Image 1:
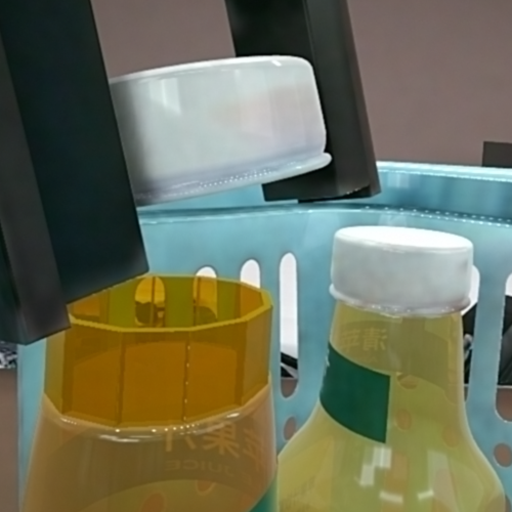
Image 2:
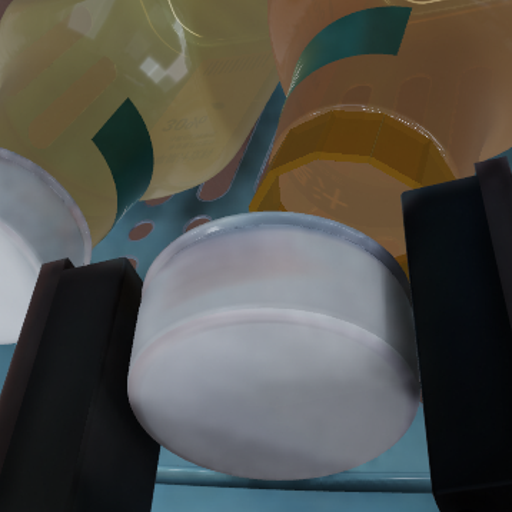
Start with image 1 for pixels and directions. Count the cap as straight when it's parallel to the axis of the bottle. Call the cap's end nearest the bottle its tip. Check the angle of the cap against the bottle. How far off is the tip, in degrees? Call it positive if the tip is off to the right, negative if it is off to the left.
+15°
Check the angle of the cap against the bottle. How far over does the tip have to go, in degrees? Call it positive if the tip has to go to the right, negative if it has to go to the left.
-15°
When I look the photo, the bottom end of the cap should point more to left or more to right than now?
left
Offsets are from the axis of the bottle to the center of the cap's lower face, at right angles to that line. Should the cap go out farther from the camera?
No
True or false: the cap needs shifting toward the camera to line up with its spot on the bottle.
True
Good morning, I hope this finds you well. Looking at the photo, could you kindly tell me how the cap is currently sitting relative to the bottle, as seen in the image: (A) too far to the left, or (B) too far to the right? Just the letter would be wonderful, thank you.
B
